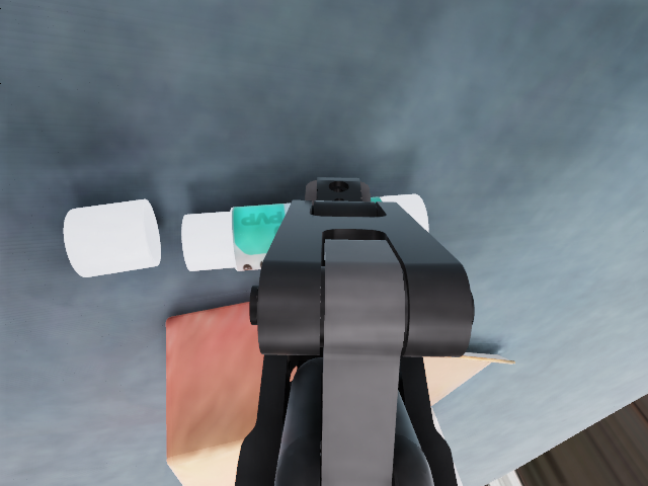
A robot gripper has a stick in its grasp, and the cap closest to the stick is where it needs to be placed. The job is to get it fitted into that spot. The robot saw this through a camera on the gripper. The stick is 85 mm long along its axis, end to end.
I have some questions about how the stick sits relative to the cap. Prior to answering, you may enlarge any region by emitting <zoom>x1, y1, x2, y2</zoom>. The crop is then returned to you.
<zoom>120, 110, 300, 290</zoom>
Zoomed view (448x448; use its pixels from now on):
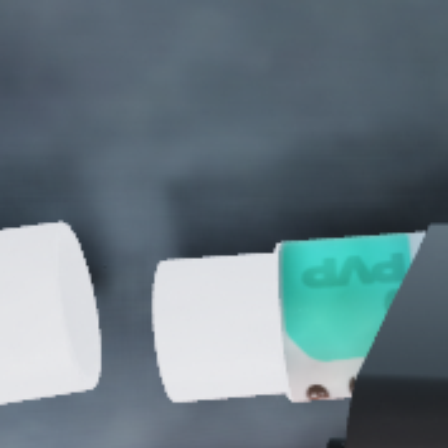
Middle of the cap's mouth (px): (79, 305)
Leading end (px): (169, 331)
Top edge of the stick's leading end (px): (162, 260)
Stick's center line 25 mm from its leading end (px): (345, 317)
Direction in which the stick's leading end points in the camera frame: [-0.99, 0.08, -0.11]
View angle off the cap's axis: 79°
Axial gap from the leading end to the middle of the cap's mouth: 11.1 mm
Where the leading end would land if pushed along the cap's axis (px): (88, 343)
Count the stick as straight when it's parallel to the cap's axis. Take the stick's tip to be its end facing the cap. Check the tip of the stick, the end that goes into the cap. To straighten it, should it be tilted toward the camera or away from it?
Toward the camera
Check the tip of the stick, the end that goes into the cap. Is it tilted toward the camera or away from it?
Away from it
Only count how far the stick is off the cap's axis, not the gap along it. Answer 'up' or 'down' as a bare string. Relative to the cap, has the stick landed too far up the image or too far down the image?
down
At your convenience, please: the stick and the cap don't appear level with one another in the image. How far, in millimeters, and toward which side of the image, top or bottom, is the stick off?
Toward the bottom, 5.5 mm
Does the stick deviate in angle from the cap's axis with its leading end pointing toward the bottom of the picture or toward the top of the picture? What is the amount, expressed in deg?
Up, 4°
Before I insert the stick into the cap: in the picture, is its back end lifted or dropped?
Dropped
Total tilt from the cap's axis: 6°
